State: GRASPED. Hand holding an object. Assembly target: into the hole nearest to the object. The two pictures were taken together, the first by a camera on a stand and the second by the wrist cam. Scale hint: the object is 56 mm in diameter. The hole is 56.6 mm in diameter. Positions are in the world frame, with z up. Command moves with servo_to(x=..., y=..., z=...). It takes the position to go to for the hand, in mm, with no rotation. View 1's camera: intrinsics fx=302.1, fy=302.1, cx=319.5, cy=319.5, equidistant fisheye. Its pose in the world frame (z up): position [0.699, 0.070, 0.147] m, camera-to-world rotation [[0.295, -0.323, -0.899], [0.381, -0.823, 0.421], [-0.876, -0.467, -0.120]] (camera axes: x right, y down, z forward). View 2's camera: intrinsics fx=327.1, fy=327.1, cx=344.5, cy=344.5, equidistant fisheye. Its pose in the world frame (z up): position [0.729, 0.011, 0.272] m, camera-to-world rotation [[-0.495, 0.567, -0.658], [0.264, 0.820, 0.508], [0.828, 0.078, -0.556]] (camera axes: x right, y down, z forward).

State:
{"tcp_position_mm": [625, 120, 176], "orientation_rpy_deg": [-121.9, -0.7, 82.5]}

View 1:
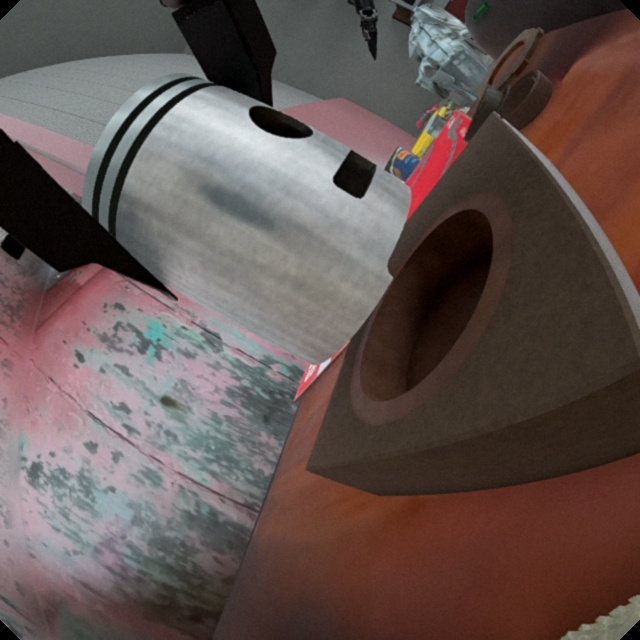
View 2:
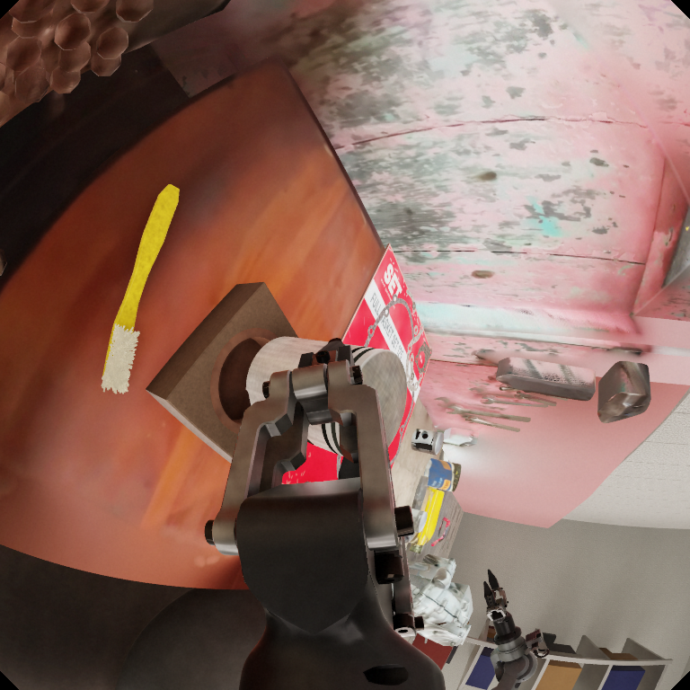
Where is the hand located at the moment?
[625, 120, 176]
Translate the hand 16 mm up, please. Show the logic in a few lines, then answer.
Now at [625, 120, 176]
Move by [0, 0, 16]
x: 625 + 0 = 625
y: 120 + 0 = 120
z: 176 + 16 = 192
=> servo_to(x=625, y=120, z=192)
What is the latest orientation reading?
[-121.9, -0.7, 82.5]
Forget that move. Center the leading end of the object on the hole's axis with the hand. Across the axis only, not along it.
servo_to(x=634, y=116, z=176)
